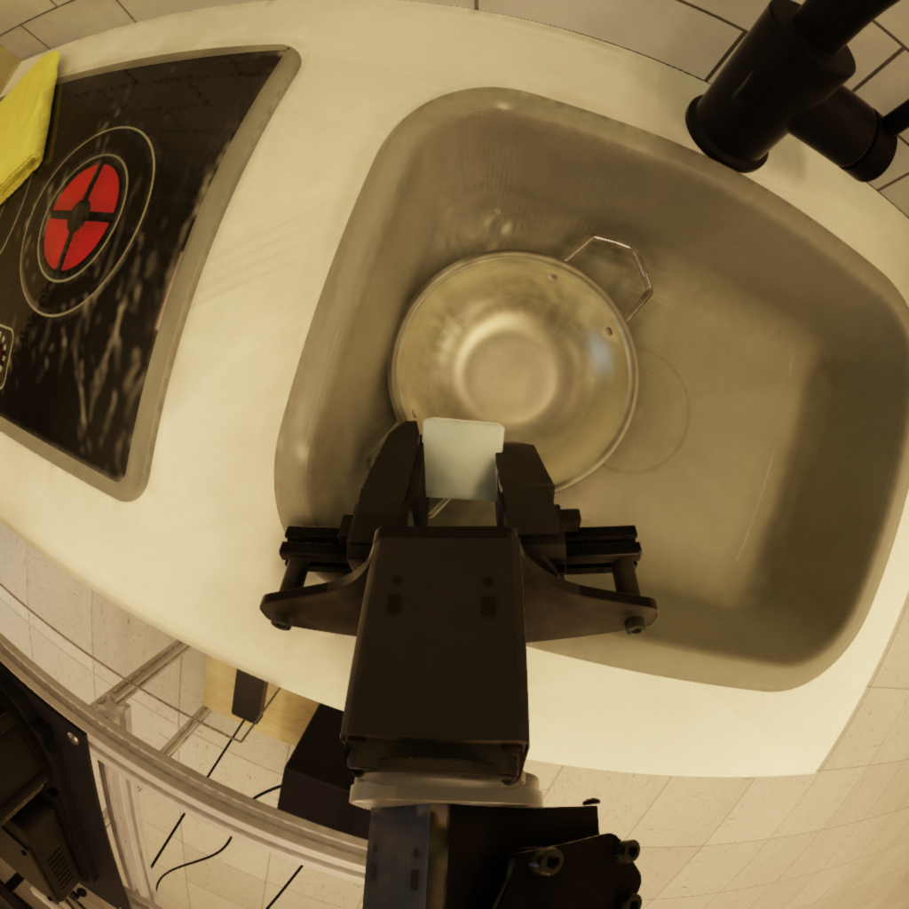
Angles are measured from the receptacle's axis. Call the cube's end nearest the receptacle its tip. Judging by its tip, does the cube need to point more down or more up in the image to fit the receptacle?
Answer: down

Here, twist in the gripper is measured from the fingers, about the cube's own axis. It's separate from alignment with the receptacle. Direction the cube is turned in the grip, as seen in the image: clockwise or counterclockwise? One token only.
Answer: clockwise

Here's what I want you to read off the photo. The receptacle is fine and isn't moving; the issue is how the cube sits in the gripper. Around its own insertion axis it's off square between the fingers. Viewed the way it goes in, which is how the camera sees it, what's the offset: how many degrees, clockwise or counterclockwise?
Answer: 4.6 degrees clockwise

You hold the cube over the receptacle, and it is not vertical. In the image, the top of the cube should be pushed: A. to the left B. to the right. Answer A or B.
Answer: B

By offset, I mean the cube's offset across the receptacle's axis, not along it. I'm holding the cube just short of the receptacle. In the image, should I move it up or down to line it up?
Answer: up

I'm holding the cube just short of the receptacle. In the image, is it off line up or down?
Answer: down

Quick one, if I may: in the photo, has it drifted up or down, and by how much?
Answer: Down, 31 mm

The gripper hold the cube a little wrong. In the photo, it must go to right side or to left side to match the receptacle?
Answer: Right side

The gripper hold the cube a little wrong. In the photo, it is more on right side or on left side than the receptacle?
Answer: Left side
